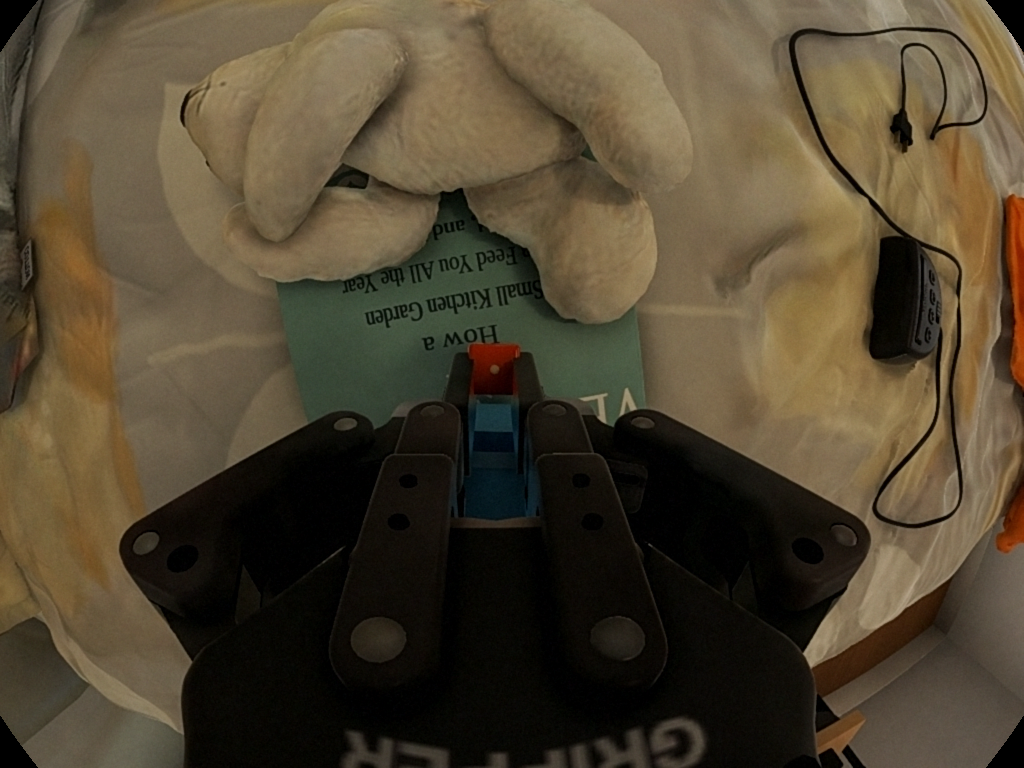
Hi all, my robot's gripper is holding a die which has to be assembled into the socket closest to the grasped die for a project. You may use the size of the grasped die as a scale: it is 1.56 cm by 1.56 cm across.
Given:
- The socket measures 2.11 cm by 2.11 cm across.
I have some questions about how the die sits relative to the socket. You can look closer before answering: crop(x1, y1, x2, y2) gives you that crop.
crop(430, 310, 600, 480)
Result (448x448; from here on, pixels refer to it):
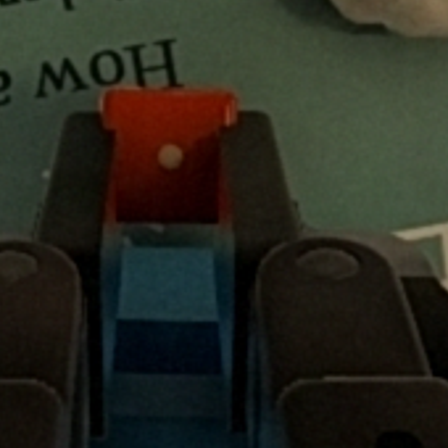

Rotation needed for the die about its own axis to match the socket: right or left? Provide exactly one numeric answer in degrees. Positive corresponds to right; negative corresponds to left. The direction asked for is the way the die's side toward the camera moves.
-6

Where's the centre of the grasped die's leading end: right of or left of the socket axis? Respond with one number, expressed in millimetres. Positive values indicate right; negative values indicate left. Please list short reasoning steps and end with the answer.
Leading end at (163, 219), socket at (164, 345)
Gap along the axis ≈ 15.7 mm
Pushed straight in, it lands at (161, 345)
Its miss has a component of 3.2 px left
Scale that way ≈ 8.13 px/mm
Offset = 3.2 / 8.13 = 0.4 mm
Answer: -0.4

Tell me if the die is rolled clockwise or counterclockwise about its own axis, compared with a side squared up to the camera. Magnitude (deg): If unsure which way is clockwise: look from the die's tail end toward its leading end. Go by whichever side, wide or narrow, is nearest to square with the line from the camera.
counterclockwise, 5°

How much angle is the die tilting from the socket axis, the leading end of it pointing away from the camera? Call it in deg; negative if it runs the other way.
-7

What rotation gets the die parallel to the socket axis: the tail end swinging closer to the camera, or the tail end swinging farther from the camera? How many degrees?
closer, 7°

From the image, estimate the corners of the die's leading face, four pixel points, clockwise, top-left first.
(98, 214), (218, 215), (236, 226), (101, 225)

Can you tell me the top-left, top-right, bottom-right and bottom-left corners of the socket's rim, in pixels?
(87, 318), (246, 322), (254, 376), (69, 370)

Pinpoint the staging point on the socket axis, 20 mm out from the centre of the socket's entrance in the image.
(167, 185)

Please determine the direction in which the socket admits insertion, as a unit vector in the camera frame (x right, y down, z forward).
[-0.03, 0.98, 0.18]

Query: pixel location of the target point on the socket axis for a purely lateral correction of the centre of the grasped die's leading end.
(166, 220)
